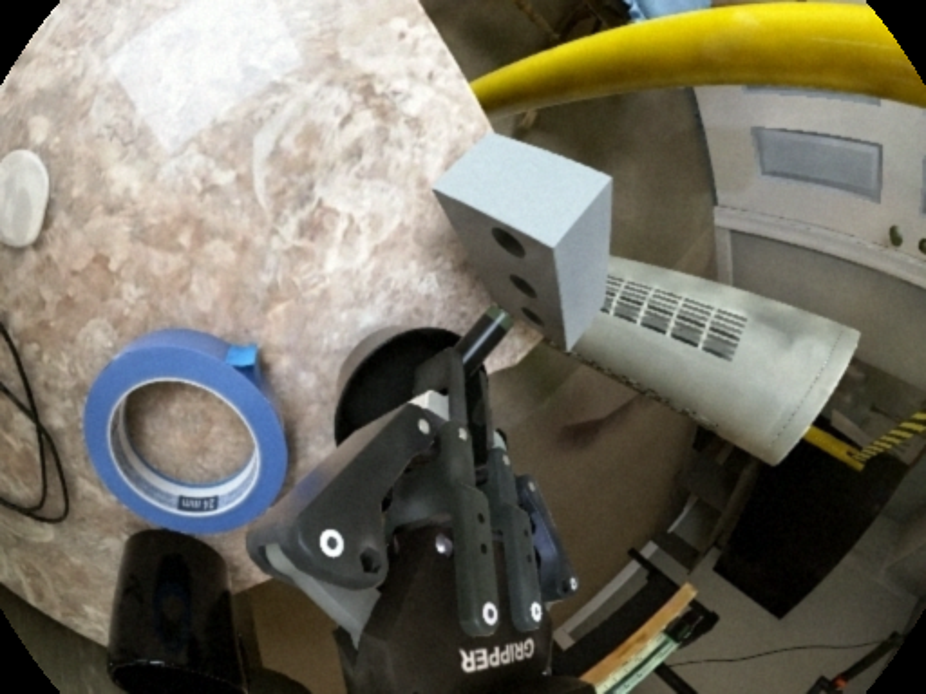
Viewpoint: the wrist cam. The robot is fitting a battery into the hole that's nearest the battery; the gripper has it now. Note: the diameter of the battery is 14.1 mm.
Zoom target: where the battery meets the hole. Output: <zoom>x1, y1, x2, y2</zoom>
<zoom>440, 220, 630, 410</zoom>
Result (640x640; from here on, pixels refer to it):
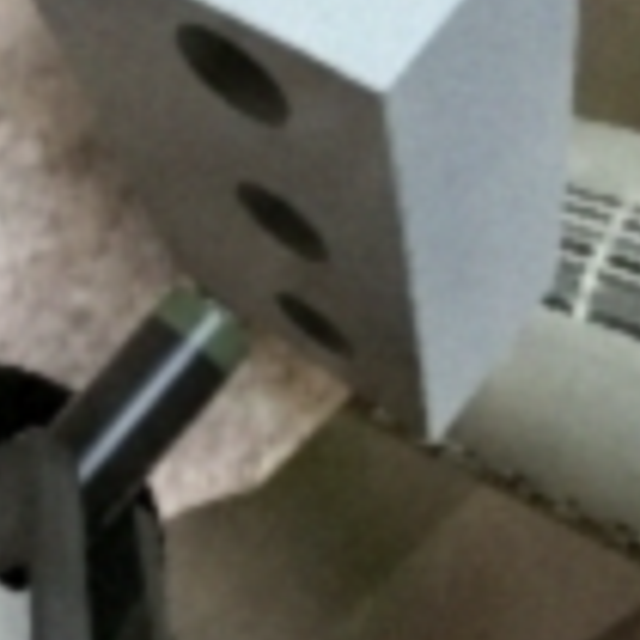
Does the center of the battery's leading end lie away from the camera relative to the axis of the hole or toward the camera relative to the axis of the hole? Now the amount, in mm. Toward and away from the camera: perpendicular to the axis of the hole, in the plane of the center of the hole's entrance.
Unclear from this view: somewhere between 1 mm toward and 11 mm away. I'd look again from closer, or from another side.
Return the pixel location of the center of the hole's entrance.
x=281, y=222
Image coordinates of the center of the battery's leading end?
x=218, y=308
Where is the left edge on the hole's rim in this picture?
x=235, y=184
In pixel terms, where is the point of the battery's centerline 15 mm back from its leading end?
x=146, y=395
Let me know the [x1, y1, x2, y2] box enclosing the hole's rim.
[235, 181, 329, 263]
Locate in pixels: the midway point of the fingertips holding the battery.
x=42, y=510
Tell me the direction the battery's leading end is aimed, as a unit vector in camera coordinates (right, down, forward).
[0.64, -0.77, 0.03]
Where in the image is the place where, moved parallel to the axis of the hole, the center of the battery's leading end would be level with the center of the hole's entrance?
x=275, y=240
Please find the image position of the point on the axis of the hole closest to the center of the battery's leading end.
x=222, y=294
